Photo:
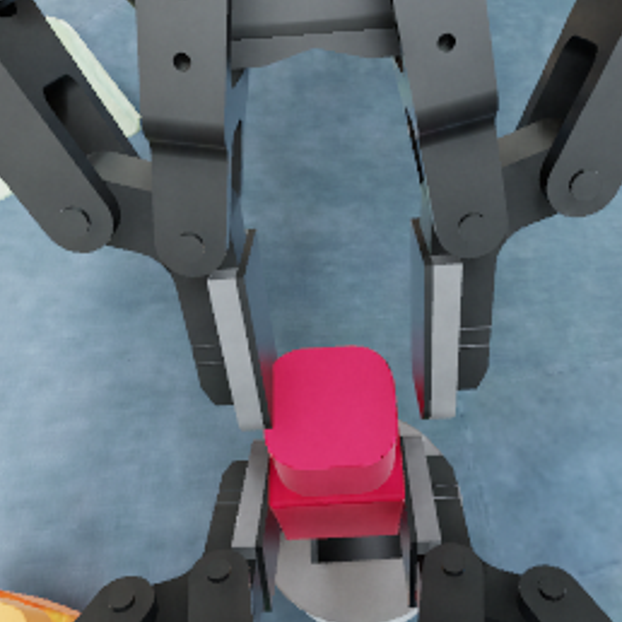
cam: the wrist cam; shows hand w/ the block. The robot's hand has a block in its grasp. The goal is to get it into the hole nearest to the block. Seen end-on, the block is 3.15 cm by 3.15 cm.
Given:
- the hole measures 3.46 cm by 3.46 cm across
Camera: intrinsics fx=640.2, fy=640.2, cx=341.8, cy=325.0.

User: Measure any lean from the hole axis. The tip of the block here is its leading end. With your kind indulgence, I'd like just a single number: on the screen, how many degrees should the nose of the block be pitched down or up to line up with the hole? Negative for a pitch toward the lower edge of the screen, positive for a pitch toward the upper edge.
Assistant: +2°

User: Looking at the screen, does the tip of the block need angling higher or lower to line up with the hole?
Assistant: Higher

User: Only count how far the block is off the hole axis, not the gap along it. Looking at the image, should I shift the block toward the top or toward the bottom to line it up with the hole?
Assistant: Shift it toward the top of the image.

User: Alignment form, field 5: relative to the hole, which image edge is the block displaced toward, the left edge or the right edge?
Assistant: Left edge

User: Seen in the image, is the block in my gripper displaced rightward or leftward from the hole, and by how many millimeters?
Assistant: Leftward, 4.0 mm
